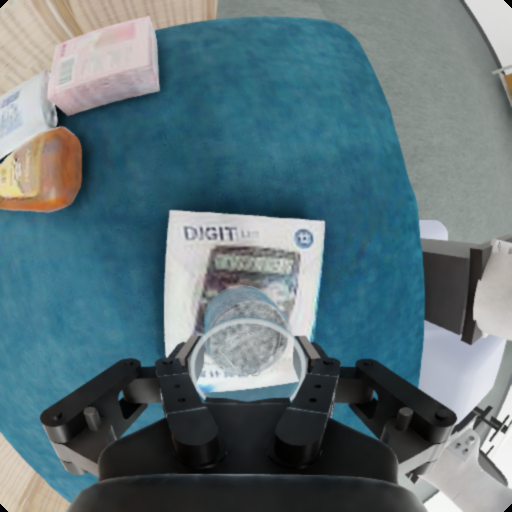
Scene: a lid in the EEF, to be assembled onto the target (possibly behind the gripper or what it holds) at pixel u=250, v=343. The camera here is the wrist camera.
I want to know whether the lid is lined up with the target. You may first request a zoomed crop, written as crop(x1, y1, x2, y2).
crop(140, 240, 370, 470)
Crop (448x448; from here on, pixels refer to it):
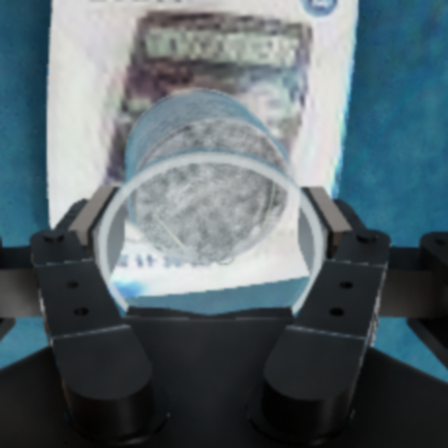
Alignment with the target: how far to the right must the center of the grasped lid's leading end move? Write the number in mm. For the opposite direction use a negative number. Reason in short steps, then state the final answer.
Leading end at [210, 248], target at [215, 201]
Gap along the axis ≈ 28.8 mm
Pushed straight on, it lands at [194, 202]
Its miss has a component of 20.0 px to the left
Scale that way ≈ 3.05 px/mm
Offset = 20.0 / 3.05 = 6.6 mm
So: 6.6
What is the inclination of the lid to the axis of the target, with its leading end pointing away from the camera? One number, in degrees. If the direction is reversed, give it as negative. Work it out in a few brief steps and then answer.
Leading end at [210, 248]
10 mm back along its center line: [210, 265]
If it were straight, that would be at [217, 268]
The difference has a component of 4.6 px nearer to the camera
At about 3.07 px/mm, that's 4.6 / 3.07 = 1.5 mm
Its tail end leans asin(1.5 / 10) = 9° that way, so its leading end points further from the camera
So: 9
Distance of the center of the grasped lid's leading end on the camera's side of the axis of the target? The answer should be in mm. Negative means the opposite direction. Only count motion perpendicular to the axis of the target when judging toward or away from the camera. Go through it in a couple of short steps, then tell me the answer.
Leading end at [210, 248], target at [215, 201]
Gap along the axis ≈ 28.8 mm
Pushed straight on, it lands at [194, 202]
Its miss has a component of 6.3 px nearer to the camera
Scale that way ≈ 2.64 px/mm
Offset = 6.3 / 2.64 = 2.4 mm
So: 2.4
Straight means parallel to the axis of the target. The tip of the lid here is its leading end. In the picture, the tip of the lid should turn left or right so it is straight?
left
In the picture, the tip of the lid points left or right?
right
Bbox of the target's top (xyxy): [127, 118, 298, 272]
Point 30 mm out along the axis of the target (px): [236, 248]
